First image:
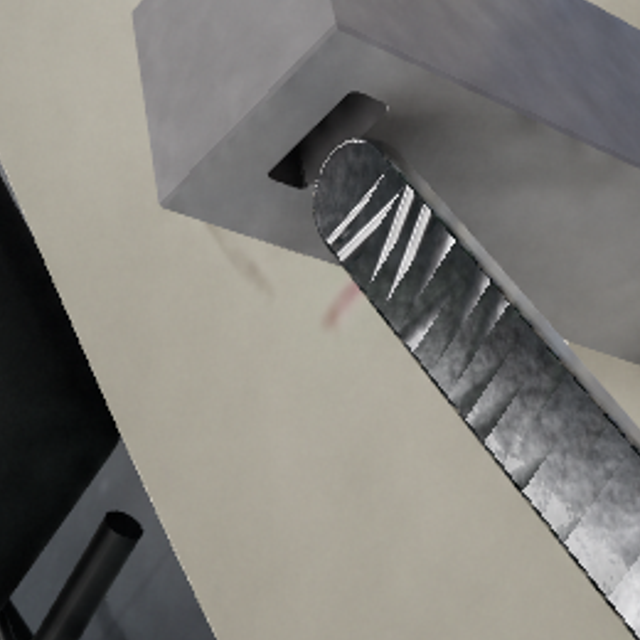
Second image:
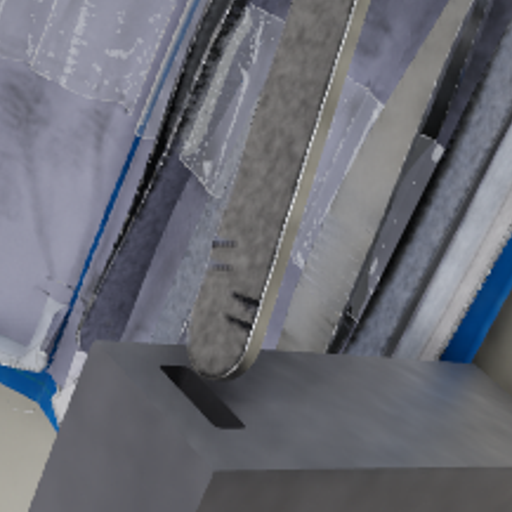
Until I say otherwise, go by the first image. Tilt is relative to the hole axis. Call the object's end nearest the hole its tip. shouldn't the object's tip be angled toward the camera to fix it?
yes

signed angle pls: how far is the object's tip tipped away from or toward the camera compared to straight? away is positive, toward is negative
+6.7°

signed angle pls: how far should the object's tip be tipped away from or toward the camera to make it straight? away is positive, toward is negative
-6.7°

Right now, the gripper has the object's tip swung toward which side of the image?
Left

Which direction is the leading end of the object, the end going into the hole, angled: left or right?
left

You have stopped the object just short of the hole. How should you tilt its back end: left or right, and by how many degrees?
Left, 18.7°
